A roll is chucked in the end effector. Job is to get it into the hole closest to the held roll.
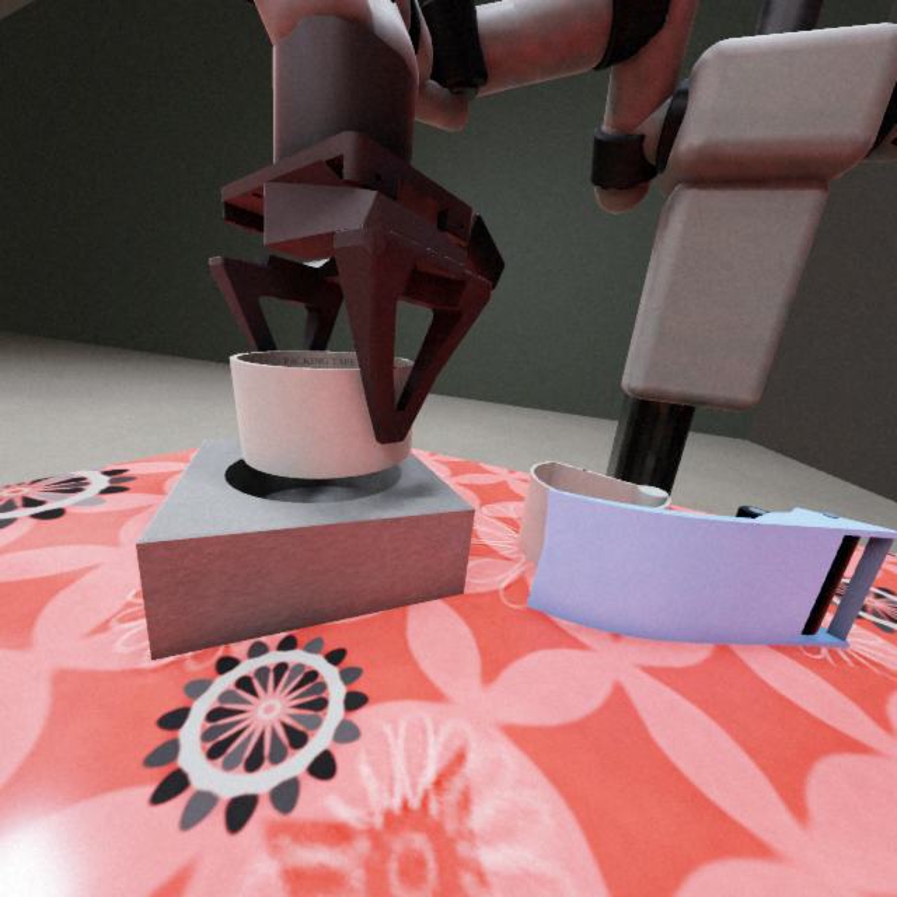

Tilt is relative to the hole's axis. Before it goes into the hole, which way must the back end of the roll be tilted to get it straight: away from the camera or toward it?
The back end must be tilted 3° away from the camera.
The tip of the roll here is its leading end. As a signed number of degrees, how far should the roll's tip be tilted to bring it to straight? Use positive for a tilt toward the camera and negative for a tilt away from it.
+3°
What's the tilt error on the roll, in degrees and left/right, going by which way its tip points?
4° right
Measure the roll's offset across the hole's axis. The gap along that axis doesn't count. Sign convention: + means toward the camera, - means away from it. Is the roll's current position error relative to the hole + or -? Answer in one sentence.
The error is -.
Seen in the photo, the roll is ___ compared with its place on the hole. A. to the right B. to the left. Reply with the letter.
A
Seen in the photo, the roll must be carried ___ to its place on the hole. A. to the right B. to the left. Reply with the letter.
B
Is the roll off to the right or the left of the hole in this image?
The right
